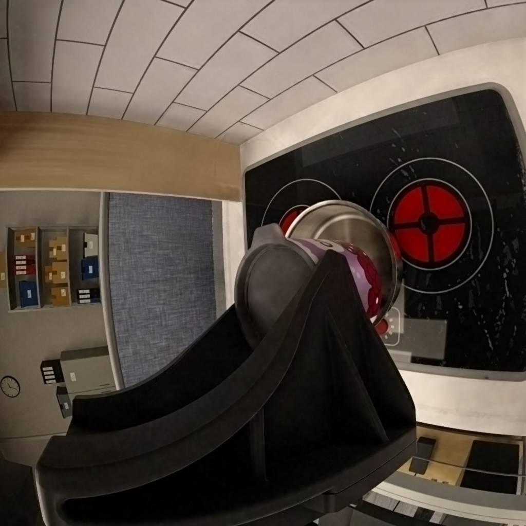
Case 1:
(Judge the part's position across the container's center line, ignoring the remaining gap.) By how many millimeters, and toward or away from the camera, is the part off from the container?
9.6 mm toward the camera.
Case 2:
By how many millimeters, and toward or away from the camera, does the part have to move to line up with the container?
9.6 mm away from the camera.
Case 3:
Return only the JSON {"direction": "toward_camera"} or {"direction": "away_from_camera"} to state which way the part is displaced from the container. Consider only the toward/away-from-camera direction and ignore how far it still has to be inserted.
{"direction": "toward_camera"}
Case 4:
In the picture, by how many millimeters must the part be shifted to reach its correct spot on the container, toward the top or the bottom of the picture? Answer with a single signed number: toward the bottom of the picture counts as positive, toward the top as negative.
-13.3 mm
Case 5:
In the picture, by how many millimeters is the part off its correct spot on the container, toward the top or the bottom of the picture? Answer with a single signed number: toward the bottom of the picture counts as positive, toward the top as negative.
+13.3 mm
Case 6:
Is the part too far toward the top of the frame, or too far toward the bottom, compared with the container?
Too far toward the bottom
